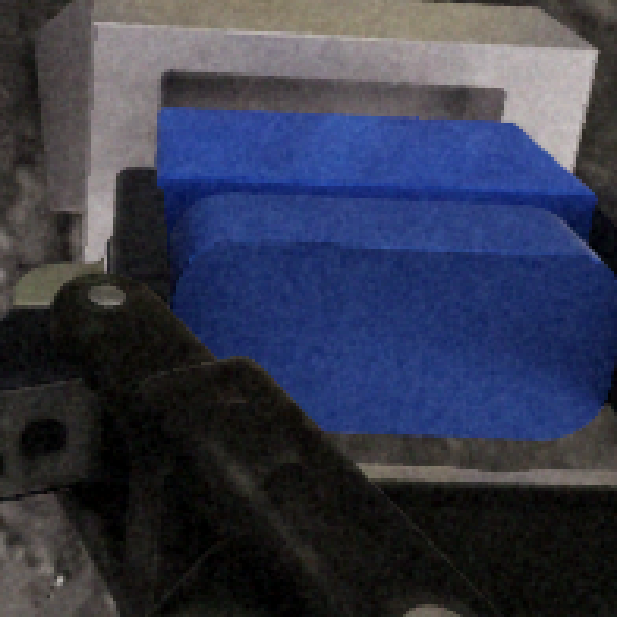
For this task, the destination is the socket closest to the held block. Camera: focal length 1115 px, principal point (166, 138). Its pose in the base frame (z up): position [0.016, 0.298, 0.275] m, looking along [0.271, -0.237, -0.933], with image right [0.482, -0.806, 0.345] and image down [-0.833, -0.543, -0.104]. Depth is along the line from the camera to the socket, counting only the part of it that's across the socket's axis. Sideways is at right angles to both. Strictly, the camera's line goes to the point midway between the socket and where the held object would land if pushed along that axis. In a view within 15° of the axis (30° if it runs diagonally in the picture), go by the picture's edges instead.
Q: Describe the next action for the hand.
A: Swing the held block's rear end 5° to the far side, pivoting on its leading end. Move the held block 1.7 mm right. Then guide it straight in.
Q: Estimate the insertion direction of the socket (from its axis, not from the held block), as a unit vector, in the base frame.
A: [0.53, 0.00, -0.85]
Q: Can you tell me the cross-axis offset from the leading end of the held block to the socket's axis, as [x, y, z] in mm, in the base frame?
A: [1.1, -1.3, 0.7]
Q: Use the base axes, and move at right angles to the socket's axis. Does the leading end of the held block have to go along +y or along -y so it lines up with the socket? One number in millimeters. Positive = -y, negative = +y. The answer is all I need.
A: 1.3
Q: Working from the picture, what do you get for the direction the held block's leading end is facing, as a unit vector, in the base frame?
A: [0.49, -0.07, -0.87]
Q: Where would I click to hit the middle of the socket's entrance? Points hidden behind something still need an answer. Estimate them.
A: (325, 162)
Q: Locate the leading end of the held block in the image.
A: (330, 199)
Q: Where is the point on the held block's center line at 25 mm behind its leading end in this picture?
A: (355, 253)
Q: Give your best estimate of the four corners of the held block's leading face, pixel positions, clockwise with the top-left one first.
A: (157, 106), (518, 121), (495, 287), (150, 273)
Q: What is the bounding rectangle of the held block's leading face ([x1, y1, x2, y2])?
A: [150, 106, 518, 287]
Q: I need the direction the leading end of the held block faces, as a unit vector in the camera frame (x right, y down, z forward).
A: [-0.01, -0.28, 0.96]
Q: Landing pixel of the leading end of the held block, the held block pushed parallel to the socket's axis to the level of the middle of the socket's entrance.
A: (315, 164)
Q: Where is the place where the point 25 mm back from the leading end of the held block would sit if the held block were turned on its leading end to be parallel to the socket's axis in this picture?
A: (358, 264)
